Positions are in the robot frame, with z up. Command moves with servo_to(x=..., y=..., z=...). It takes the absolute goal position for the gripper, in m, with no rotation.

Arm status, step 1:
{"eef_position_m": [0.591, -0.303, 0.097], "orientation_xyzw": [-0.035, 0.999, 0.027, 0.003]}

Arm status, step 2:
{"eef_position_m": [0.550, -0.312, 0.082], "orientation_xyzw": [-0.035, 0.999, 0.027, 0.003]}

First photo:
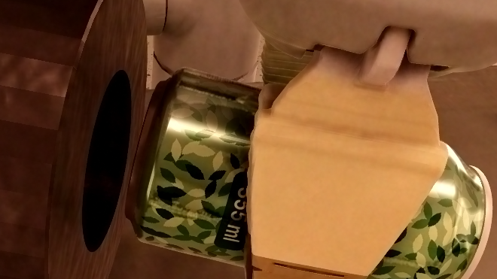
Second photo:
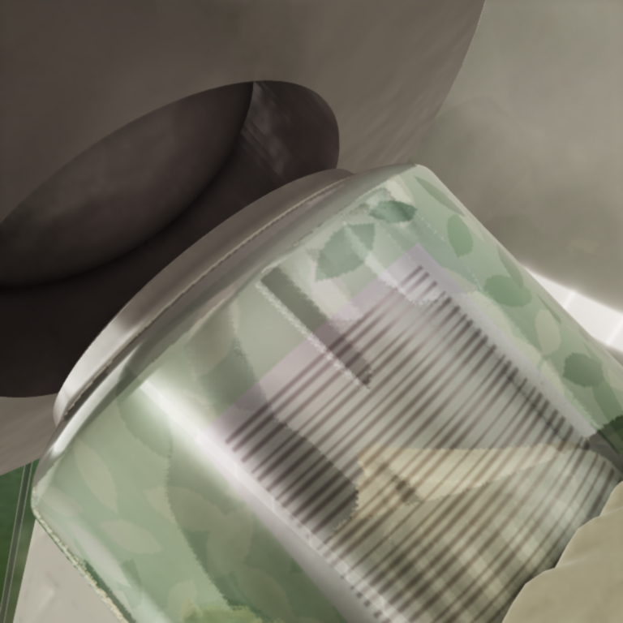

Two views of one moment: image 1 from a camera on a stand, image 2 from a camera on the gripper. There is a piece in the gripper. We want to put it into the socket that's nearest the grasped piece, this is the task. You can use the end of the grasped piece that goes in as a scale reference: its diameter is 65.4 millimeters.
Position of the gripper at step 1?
[0.591, -0.303, 0.097]

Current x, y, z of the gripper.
[0.550, -0.312, 0.082]

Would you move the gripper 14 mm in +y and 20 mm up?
servo_to(x=0.550, y=-0.298, z=0.102)
